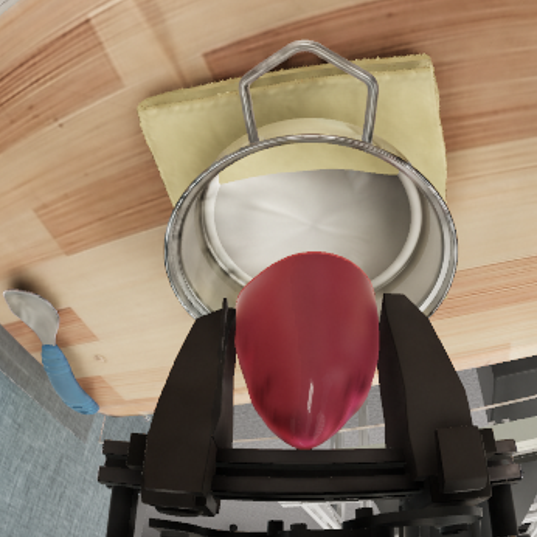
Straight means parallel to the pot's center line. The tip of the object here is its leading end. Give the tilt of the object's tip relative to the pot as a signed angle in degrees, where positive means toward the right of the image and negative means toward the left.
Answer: -3°
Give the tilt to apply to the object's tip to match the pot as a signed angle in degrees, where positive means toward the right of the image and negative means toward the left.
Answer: +3°
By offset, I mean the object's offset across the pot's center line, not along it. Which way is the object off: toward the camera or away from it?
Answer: Toward the camera, 7.5 mm.
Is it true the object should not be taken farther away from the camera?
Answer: No
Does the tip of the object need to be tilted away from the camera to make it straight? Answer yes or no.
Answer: yes
